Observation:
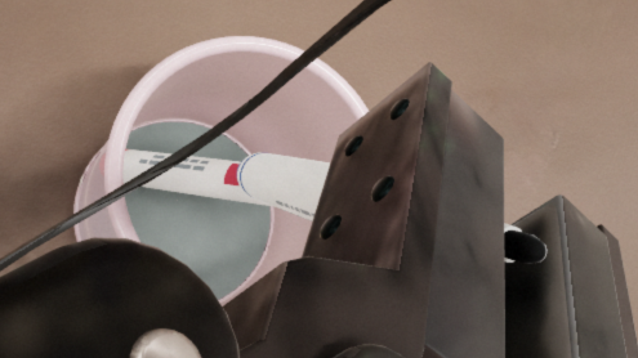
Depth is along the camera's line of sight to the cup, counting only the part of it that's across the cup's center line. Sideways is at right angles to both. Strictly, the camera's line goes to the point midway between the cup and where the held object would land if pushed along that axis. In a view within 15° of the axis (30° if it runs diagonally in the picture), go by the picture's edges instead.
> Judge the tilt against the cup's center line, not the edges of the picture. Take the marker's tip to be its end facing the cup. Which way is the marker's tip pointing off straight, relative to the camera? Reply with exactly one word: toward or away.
away
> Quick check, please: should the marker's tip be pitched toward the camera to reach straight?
Yes
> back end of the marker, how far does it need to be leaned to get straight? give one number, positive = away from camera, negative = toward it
+9.5°
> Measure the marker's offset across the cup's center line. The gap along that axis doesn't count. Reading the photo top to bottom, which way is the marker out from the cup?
Toward the top
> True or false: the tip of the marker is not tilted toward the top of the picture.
False
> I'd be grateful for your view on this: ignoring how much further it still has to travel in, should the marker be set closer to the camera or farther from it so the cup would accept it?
farther
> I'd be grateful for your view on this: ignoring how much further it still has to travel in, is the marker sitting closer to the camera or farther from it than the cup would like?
closer
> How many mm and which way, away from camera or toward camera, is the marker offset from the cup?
3 mm toward the camera.
